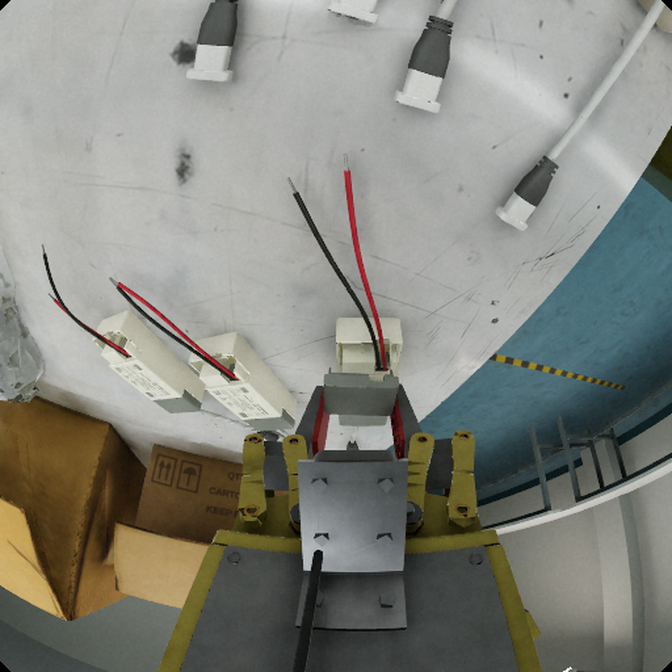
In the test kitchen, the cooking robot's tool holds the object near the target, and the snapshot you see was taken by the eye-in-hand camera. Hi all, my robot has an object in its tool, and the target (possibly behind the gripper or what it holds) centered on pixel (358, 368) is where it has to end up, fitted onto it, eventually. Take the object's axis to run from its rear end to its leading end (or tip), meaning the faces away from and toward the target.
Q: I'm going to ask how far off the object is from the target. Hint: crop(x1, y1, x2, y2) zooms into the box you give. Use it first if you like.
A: crop(290, 320, 430, 460)
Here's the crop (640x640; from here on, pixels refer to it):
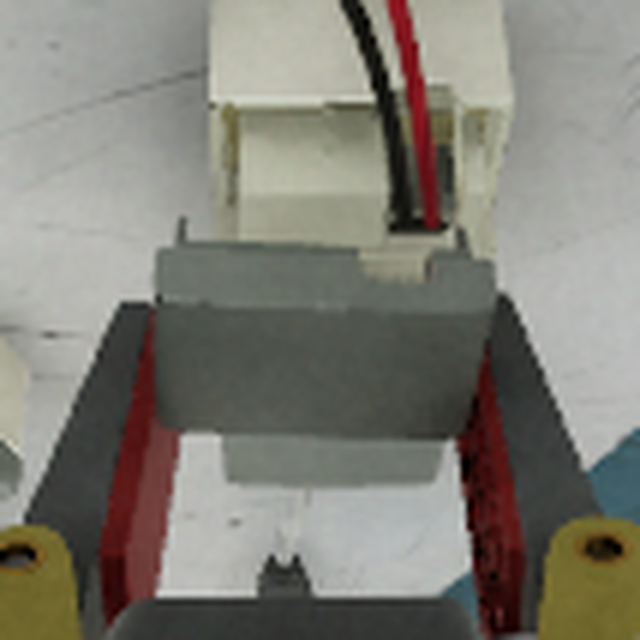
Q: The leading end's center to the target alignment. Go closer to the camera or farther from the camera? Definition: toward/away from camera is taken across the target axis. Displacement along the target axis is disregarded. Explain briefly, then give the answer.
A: Leading end at (316, 277), target at (310, 221)
Gap along the axis ≈ 12.4 mm
Pushed straight on, it lands at (315, 197)
Its miss has a component of 24.2 px closer to the camera
Scale that way ≈ 4.21 px/mm
Offset = 24.2 / 4.21 = 5.7 mm
Answer: farther
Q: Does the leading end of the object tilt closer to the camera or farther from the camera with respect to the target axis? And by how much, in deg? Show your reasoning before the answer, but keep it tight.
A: Leading end at (316, 277)
10 mm back along its center line: (317, 337)
If it were straight, that would be at (317, 346)
The difference has a component of 7.7 px closer to the camera
At about 3.93 px/mm, that's 7.7 / 3.93 = 2.0 mm
Its rear end leans asin(2.0 / 10) = 12° that way, so its leading end points farther from the camera
Answer: farther, 12°
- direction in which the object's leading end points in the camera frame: [0.04, -0.63, 0.77]
